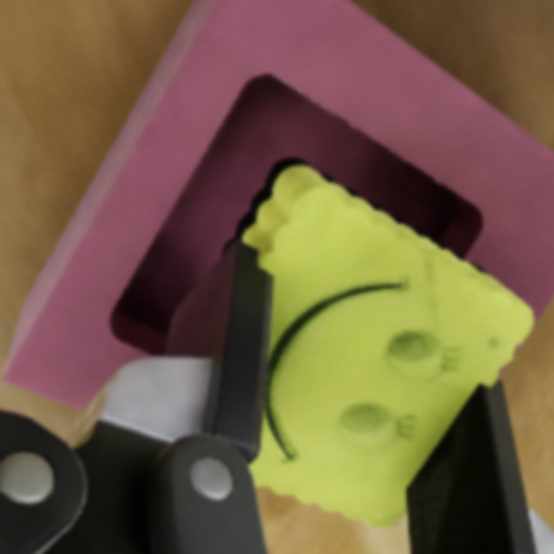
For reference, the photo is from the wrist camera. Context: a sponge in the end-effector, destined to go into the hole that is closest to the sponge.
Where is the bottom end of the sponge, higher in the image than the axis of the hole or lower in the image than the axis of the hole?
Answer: lower
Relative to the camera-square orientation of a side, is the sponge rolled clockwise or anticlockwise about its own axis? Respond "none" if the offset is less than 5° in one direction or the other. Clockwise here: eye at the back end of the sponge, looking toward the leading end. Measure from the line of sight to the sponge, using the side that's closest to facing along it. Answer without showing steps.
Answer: anticlockwise
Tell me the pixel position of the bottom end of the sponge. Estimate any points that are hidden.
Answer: (324, 325)
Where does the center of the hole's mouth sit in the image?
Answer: (307, 271)
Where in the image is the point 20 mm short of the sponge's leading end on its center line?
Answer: (354, 373)
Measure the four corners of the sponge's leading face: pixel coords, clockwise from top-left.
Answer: (282, 146), (491, 272), (358, 470), (138, 384)
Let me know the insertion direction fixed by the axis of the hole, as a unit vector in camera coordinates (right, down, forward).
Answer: [-0.31, -0.35, 0.88]
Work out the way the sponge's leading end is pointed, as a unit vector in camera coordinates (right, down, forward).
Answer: [-0.32, -0.36, 0.88]
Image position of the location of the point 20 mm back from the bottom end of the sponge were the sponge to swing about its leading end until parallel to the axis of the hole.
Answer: (353, 373)
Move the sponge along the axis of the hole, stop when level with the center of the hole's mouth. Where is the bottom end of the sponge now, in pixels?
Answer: (318, 316)
